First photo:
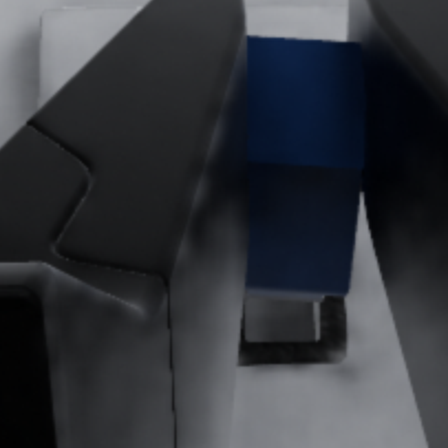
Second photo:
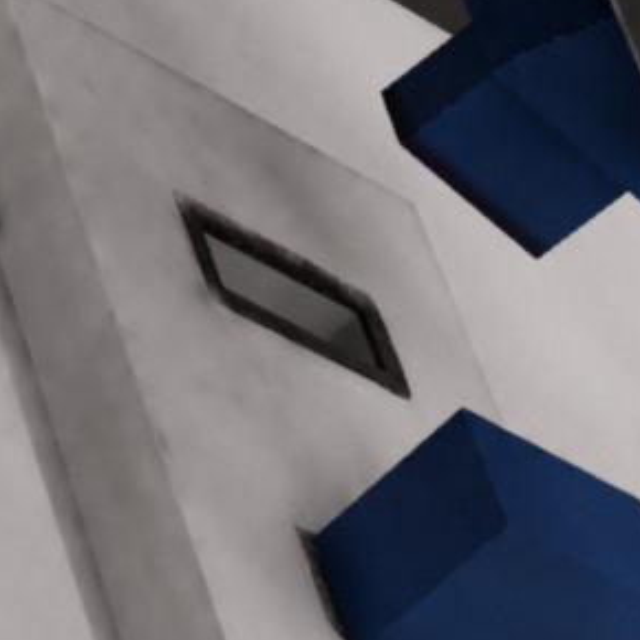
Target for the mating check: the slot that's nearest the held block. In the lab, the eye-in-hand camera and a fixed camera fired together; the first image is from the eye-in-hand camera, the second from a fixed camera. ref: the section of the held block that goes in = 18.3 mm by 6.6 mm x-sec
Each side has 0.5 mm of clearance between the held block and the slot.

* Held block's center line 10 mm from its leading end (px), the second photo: (557,102)
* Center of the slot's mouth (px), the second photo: (294,297)
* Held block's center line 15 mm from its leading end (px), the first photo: (296,147)

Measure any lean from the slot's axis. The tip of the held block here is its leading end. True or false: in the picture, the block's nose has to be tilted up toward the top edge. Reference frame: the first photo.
True

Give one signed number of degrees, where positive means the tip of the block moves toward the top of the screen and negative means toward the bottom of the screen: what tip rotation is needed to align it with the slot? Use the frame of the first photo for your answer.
7
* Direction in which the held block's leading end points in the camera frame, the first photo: [0.02, 0.43, 0.90]
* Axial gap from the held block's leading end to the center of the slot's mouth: 16.8 mm

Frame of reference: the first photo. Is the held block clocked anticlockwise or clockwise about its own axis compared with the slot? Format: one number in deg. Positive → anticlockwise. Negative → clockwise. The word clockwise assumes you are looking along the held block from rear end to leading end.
-5
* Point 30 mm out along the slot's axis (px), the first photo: (296,199)
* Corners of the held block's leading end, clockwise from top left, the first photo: (258,98), (329,102), (322,302), (246,297)
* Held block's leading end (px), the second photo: (459,176)

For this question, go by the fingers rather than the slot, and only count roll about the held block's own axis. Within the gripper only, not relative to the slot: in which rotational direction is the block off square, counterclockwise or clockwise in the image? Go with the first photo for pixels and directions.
Clockwise

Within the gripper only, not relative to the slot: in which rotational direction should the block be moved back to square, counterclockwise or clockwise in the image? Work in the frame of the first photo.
Counterclockwise
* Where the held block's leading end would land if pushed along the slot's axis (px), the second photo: (312,308)
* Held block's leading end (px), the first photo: (289,196)
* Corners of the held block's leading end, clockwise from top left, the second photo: (379,91), (516,207), (537,260), (399,144)
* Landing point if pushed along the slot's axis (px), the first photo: (280,220)
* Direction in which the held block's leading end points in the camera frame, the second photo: [-0.76, 0.59, 0.29]
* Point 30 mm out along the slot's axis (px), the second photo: (559,58)

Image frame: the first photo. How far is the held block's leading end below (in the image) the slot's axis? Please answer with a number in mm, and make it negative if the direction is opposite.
-2.1
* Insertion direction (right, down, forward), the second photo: [-0.68, 0.63, 0.37]
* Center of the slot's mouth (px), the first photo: (279,242)

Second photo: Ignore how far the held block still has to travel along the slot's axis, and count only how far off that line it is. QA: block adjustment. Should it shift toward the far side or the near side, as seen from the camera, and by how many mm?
Near side, 1.4 mm
